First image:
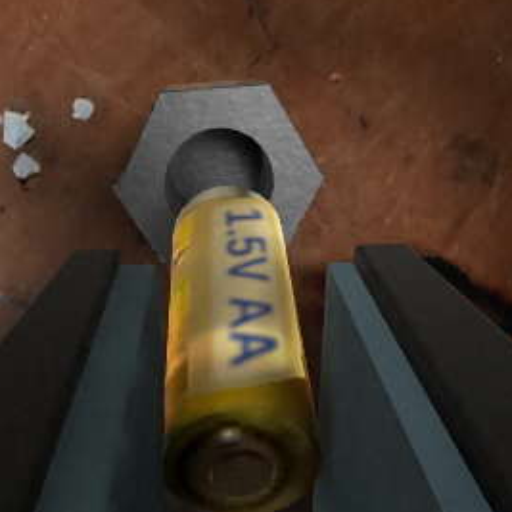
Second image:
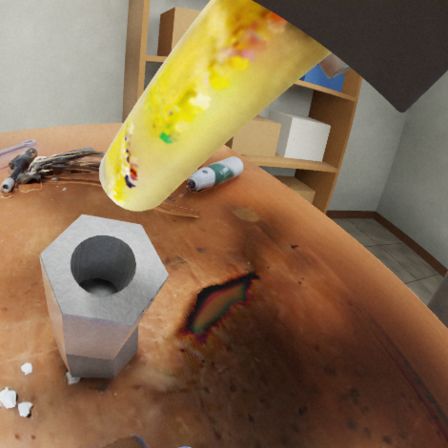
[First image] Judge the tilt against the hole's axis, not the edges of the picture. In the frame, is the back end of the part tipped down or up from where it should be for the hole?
down
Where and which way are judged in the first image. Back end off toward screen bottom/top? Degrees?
Toward screen bottom, 16°
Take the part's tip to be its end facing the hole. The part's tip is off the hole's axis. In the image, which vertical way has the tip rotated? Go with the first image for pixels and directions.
Up
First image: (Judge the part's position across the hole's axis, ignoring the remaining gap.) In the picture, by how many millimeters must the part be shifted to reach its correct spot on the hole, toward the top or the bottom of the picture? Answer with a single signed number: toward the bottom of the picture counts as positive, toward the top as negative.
-2 mm
